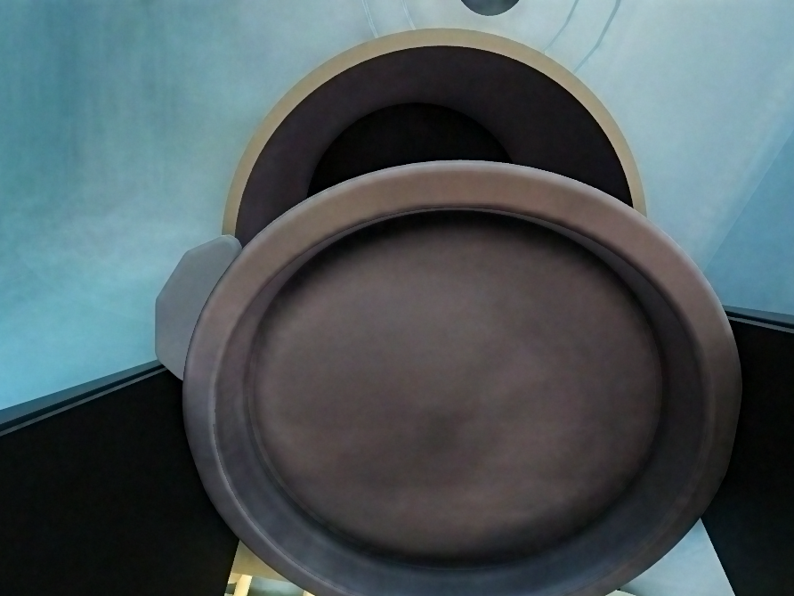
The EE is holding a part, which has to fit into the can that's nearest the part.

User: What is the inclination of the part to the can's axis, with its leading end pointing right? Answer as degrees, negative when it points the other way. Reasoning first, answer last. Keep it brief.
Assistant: Leading end at [448, 417]
10 mm back along its center line: [451, 464]
If it were straight, that would be at [459, 466]
The difference has a component of 7.3 px left
At about 8.43 px/mm, that's 7.3 / 8.43 = 0.9 mm
Its tail end leans asin(0.9 / 10) = 5° that way, so its leading end points right
Final answer: 5
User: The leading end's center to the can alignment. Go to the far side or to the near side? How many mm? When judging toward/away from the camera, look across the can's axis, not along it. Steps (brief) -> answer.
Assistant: Leading end at [448, 417], can at [437, 283]
Gap along the axis ≈ 11.3 mm
Pushed straight in, it lands at [439, 378]
Its miss has a component of 91.5 px to the far side
Scale that way ≈ 5.82 px/mm
Offset = 91.5 / 5.82 = 15.7 mm
Final answer: near side, 15.7 mm
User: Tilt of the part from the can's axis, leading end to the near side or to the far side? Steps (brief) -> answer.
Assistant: If it were straight, the part would be seen about 36° from end-on
It's seen about 33° from end-on
Its tail end leans 36 - 33 = 3° to the near side, so its leading end points to the far side
Final answer: far side
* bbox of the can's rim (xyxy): [236, 46, 635, 442]
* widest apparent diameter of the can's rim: 406 px
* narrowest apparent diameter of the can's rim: 388 px
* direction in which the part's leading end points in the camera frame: [0.05, -0.39, 0.92]
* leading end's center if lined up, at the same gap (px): [447, 309]
